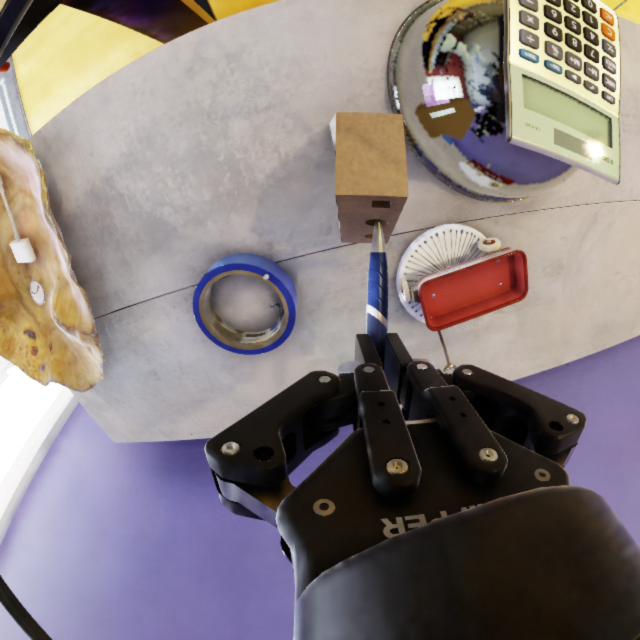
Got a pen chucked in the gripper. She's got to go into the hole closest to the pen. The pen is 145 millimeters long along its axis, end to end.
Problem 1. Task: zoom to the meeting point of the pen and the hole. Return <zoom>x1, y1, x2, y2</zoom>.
<zoom>320, 190, 430, 300</zoom>
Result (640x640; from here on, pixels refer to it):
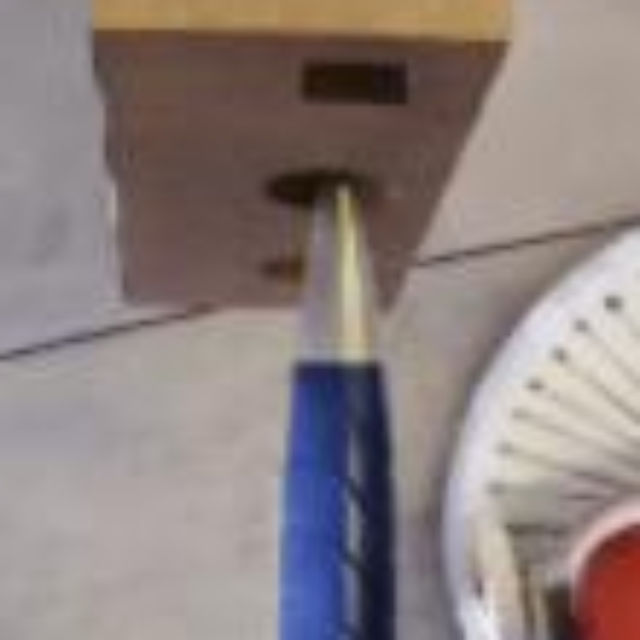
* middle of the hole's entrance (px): (331, 191)
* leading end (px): (337, 187)
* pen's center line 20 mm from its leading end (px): (338, 412)
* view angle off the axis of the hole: 72°
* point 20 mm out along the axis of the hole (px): (332, 405)
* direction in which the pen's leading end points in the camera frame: [-0.01, -0.98, -0.20]
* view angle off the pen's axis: 84°
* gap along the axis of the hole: 1 mm
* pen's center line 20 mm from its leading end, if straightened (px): (338, 408)
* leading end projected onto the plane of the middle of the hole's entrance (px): (337, 173)
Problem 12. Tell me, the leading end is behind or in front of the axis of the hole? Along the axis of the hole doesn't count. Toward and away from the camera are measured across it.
in front
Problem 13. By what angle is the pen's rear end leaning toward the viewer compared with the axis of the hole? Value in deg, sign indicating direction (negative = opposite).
-12
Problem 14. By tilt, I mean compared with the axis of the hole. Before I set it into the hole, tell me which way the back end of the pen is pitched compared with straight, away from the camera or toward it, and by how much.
Away from the camera by 12°
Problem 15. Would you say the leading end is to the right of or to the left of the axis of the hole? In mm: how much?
1 mm right
